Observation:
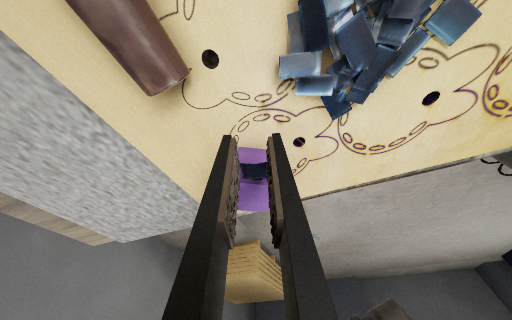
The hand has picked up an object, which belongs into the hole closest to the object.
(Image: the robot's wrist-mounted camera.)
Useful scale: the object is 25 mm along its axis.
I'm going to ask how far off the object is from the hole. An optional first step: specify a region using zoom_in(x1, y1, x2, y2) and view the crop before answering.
zoom_in(200, 110, 300, 210)
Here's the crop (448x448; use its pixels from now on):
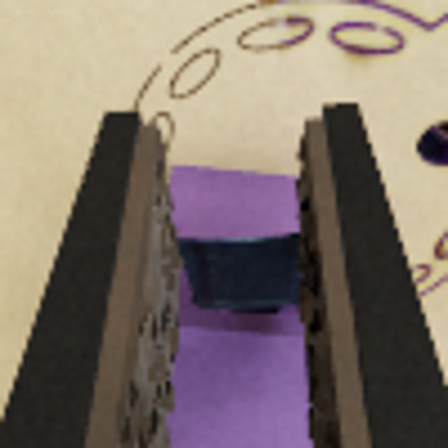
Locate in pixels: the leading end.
(248, 305)
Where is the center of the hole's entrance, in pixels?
(245, 305)
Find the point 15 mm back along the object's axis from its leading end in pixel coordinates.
(242, 267)
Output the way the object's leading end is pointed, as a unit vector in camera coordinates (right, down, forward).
[0.05, 0.44, 0.90]
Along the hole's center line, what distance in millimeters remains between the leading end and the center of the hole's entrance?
5.2 mm
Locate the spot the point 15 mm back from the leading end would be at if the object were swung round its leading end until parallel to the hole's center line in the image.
(262, 234)
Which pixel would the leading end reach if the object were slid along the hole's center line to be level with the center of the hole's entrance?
(243, 327)
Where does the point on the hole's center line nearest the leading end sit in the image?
(250, 283)
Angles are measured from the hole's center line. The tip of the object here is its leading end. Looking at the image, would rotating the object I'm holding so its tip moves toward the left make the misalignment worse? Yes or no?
No
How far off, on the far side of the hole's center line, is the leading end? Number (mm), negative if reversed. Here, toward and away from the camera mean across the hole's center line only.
-4.8
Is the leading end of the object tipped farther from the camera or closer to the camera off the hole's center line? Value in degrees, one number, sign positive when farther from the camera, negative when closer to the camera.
23.5
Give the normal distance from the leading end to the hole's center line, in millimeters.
4.8
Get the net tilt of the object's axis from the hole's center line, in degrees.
24.5
